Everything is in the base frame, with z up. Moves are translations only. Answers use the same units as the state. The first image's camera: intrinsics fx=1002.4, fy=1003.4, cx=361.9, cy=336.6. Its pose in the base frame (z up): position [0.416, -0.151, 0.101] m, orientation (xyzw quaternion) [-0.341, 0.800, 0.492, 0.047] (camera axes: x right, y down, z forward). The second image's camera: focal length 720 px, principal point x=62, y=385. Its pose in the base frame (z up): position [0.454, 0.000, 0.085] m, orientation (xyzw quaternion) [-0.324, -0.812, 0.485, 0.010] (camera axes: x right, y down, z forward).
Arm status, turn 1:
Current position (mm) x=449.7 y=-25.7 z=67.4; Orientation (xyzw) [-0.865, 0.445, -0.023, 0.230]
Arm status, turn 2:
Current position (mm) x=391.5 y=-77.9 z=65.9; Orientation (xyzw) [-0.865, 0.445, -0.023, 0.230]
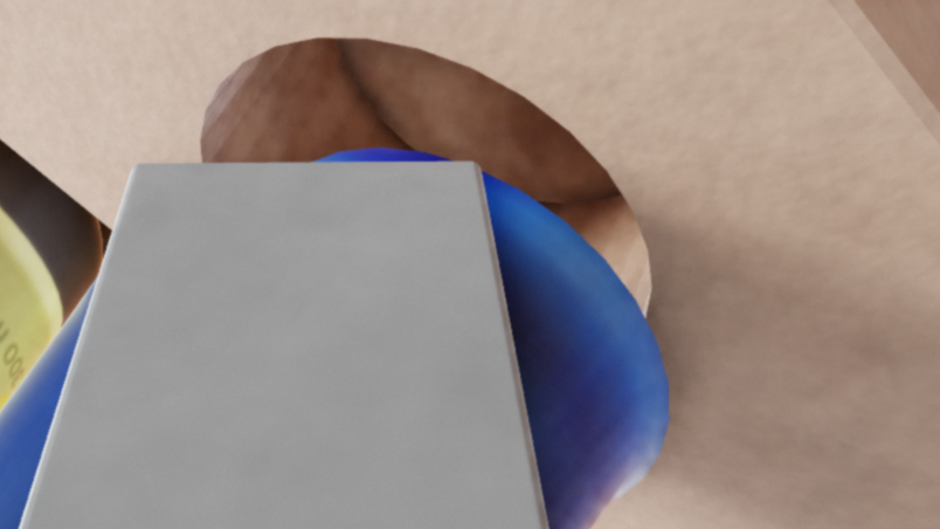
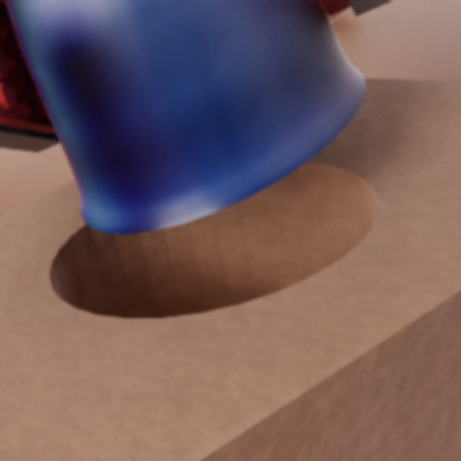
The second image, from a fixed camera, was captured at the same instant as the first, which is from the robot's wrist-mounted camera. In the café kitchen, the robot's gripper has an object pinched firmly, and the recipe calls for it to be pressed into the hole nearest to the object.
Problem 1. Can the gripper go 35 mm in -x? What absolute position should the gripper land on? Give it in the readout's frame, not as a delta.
x=356.5 y=-77.9 z=65.9

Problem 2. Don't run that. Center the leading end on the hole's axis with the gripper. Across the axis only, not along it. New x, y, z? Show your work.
Now at x=391.5 y=-77.9 z=65.9
Move by x=6.8 y=2.9 z=0.0
x: 391.5 + 6.8 = 398.3
y: -77.9 + 2.9 = -75.0
z: 65.9 + 0.0 = 65.9
Final answer: x=398.3 y=-75.0 z=65.9
